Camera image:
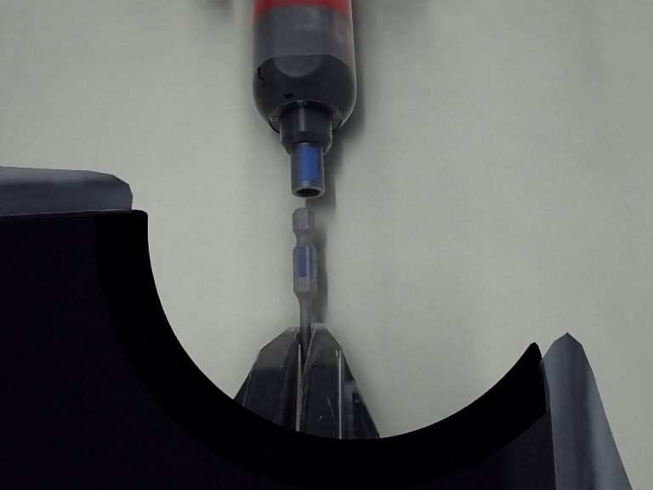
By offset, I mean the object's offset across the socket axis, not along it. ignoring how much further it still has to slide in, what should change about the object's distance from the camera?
make it closer
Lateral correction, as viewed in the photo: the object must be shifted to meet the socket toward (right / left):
Right
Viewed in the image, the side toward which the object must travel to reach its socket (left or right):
Right
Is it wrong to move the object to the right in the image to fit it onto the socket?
No
